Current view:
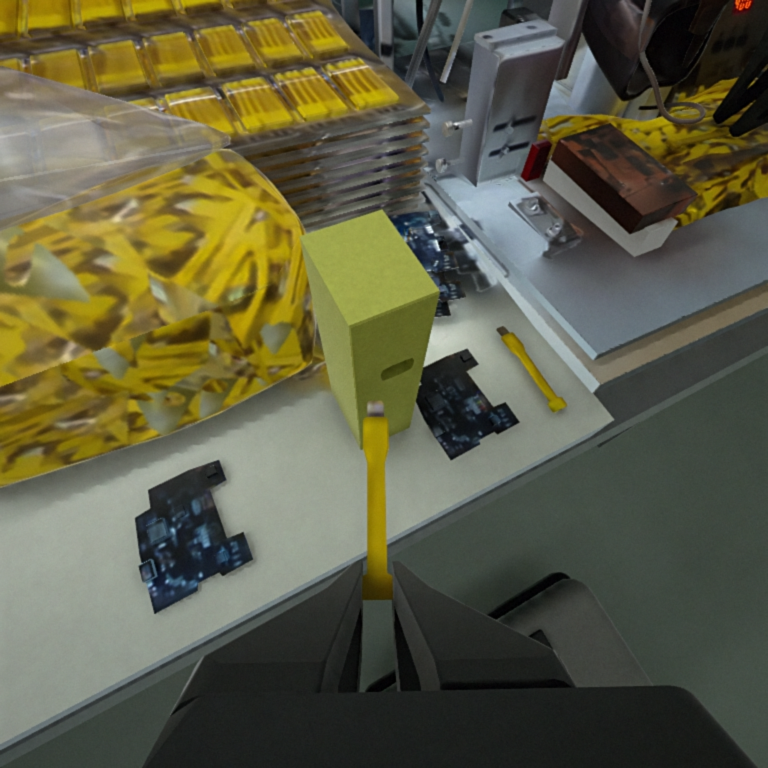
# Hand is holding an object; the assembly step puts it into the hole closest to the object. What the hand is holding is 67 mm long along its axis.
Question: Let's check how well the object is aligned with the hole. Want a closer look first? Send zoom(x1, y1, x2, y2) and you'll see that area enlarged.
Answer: zoom(280, 300, 480, 500)
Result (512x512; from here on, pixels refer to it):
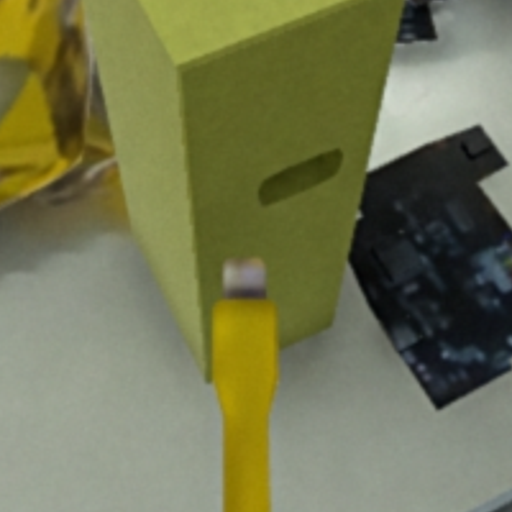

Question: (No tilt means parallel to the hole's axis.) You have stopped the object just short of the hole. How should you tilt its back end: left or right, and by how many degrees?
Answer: Right, 25°

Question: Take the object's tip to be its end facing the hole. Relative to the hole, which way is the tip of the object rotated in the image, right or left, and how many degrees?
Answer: Right, 25 degrees

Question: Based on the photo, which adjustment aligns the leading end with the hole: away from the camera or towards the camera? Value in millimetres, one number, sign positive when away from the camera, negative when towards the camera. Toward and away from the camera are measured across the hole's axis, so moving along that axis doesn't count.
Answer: 8.0

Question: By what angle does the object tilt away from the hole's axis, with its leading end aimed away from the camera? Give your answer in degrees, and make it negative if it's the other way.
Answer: 6

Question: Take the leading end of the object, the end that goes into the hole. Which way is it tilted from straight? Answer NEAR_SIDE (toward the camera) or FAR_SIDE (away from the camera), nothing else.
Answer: FAR_SIDE

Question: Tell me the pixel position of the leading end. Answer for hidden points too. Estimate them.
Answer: (244, 260)

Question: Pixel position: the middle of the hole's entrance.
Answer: (300, 178)

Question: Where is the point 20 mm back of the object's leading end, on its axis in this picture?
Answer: (245, 389)

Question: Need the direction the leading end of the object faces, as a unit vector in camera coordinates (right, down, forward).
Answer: [-0.02, -0.89, 0.45]

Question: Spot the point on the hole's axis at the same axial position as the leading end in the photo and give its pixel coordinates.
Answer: (332, 233)

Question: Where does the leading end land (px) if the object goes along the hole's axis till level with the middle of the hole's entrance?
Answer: (213, 201)
